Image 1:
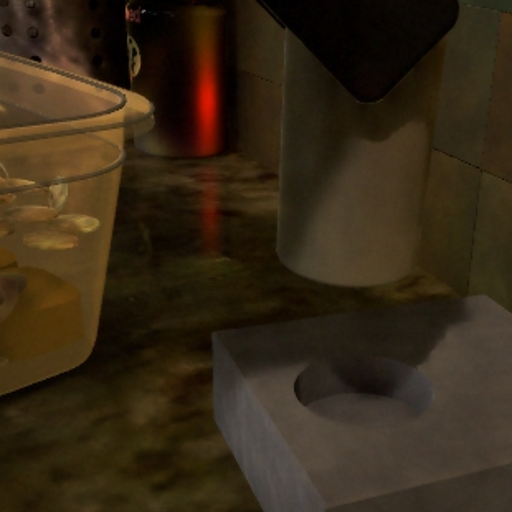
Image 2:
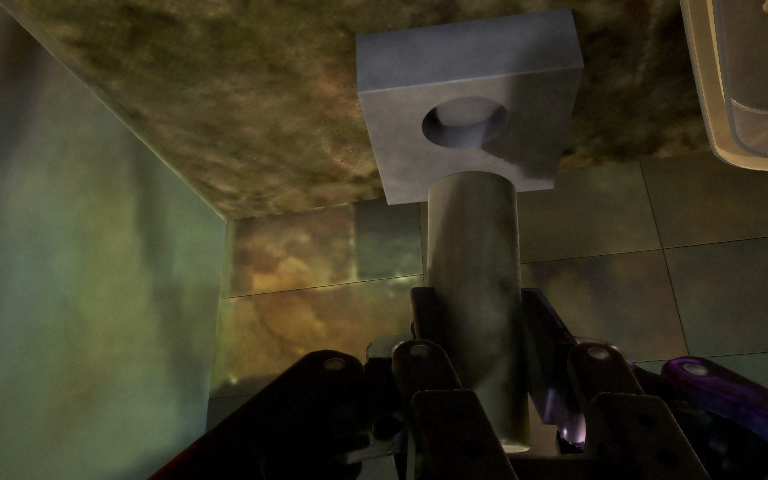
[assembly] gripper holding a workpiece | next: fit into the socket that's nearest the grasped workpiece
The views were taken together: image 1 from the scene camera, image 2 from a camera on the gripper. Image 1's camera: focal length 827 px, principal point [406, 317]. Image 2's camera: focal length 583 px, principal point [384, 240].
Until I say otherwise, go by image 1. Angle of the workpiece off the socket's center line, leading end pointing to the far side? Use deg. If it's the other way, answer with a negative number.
4.5
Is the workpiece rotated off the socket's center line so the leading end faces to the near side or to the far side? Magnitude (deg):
Far side, 4.5 deg
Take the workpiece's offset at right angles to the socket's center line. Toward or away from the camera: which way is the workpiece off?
Toward the camera
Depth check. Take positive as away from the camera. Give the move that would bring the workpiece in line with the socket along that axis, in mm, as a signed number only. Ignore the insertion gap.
+3.2
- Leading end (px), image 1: [347, 256]
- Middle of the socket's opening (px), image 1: [364, 388]
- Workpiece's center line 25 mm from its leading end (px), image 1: [357, 131]
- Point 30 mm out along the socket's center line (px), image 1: [372, 257]
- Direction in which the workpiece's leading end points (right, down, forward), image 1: [-0.11, 0.87, 0.48]
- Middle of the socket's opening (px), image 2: [464, 124]
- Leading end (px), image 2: [471, 192]
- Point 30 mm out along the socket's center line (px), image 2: [473, 198]
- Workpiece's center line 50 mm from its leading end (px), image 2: [474, 345]
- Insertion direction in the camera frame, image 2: [-0.04, -0.90, 0.43]
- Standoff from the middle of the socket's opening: 31.0 mm
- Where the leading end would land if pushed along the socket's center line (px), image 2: [462, 113]
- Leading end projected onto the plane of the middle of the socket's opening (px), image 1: [340, 394]
